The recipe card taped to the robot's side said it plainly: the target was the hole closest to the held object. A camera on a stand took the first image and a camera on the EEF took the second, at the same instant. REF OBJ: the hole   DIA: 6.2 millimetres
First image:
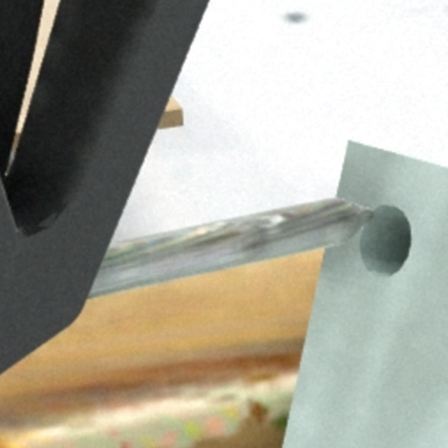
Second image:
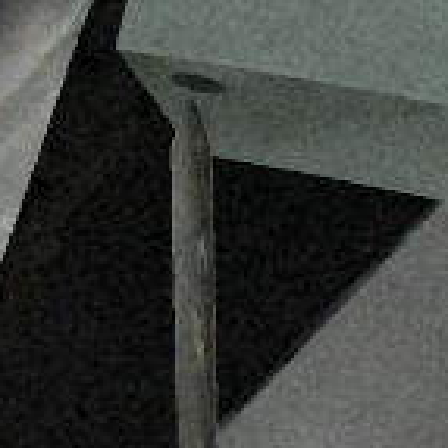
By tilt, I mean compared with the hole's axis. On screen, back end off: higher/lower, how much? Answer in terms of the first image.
Lower, 11.6°

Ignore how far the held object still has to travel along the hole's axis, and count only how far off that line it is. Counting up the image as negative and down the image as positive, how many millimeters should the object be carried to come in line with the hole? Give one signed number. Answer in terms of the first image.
+2.1 mm

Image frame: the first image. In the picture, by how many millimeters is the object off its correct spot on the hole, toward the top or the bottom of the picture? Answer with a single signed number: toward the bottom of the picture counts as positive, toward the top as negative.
-2.1 mm

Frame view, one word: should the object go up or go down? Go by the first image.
down

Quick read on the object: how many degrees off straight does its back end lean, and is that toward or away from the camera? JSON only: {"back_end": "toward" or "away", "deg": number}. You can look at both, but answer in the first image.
{"back_end": "toward", "deg": 11.7}
